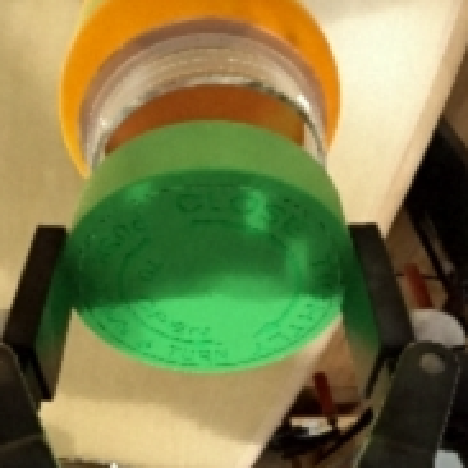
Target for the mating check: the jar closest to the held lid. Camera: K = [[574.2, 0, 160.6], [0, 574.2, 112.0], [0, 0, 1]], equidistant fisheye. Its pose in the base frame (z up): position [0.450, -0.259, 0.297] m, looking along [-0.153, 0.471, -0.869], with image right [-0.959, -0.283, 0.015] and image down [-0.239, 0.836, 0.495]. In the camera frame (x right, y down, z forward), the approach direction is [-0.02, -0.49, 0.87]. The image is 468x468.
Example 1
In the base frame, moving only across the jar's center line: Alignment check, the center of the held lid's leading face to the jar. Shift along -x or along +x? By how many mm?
3 mm +x
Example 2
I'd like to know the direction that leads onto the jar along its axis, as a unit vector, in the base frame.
[0.00, 0.00, -1.00]
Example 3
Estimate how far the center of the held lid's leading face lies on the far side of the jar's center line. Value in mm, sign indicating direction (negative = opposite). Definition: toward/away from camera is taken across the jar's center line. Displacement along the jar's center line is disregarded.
+12
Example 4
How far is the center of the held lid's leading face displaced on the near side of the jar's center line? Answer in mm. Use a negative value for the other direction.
-12
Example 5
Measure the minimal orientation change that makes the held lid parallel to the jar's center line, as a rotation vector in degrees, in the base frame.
[1, -4, 0]
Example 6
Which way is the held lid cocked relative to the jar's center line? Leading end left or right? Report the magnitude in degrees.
4.3 degrees right
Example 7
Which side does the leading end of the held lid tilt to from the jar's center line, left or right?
right
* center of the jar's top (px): (210, 184)
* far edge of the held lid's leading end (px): (219, 323)
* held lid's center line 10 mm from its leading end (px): (208, 264)
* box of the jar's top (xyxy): [89, 76, 326, 269]
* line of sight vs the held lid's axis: 42.0 degrees
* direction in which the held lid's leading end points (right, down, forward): [0.06, -0.49, 0.87]
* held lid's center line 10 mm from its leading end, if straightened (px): (211, 264)
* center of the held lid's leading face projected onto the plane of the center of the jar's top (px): (206, 219)
